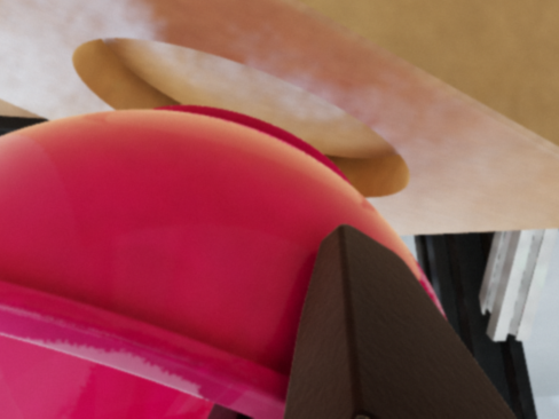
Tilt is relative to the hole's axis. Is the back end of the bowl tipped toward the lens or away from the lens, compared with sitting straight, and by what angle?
Toward the lens, 16°
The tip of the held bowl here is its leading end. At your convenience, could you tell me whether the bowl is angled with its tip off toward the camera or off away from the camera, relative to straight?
Away
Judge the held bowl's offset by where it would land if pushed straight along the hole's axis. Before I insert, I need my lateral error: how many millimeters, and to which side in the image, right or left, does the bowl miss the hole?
3.4 mm, right
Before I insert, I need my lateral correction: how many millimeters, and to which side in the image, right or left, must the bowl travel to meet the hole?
3.4 mm, left
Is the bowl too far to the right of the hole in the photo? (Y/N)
Y
